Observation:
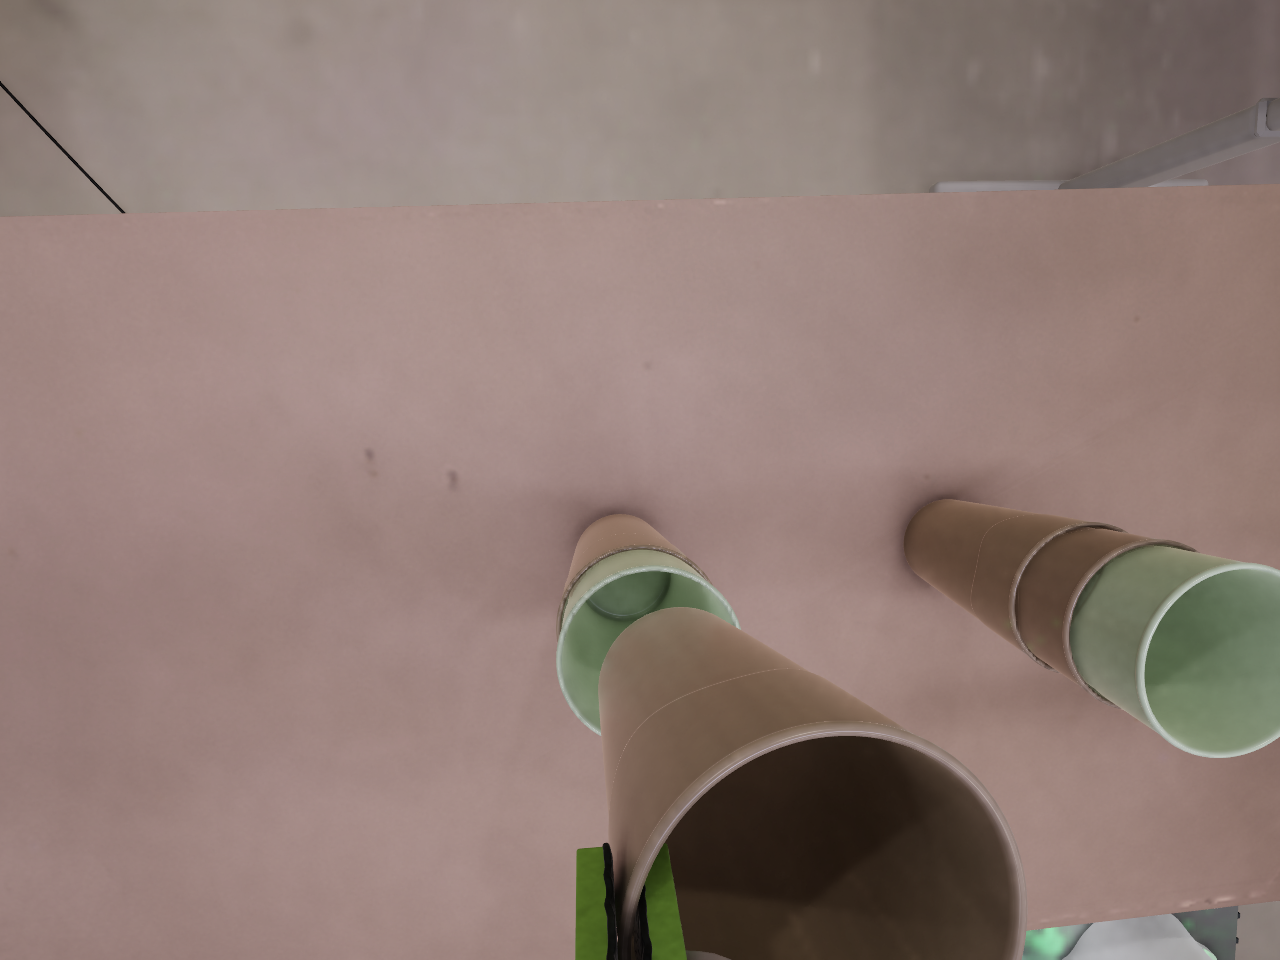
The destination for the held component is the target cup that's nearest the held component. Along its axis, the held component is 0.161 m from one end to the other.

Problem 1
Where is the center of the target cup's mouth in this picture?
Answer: [652, 658]
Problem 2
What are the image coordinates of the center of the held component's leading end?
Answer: [676, 684]
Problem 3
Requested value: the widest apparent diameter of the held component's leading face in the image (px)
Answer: 159 px
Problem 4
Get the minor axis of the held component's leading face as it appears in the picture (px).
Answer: 149 px
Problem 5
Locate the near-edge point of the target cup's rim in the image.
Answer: [624, 576]
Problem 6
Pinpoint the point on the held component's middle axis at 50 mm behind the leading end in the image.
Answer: [705, 730]
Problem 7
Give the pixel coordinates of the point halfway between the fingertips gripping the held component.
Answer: [622, 889]
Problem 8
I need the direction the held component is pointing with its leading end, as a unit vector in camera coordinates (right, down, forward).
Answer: [-0.16, -0.05, 0.99]
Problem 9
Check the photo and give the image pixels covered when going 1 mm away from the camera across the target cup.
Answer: 2.0
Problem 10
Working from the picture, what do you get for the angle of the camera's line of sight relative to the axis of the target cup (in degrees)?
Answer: 22°
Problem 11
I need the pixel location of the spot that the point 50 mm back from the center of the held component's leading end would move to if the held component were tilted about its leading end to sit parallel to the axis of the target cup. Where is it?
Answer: [697, 741]
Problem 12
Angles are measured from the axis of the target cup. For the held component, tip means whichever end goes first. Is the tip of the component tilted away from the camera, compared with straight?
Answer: Yes
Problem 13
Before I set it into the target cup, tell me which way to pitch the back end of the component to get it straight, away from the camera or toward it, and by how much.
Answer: Away from the camera by 3°
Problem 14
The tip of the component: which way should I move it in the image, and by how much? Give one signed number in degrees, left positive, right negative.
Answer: -5°
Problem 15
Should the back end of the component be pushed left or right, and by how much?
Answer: Left, 5°
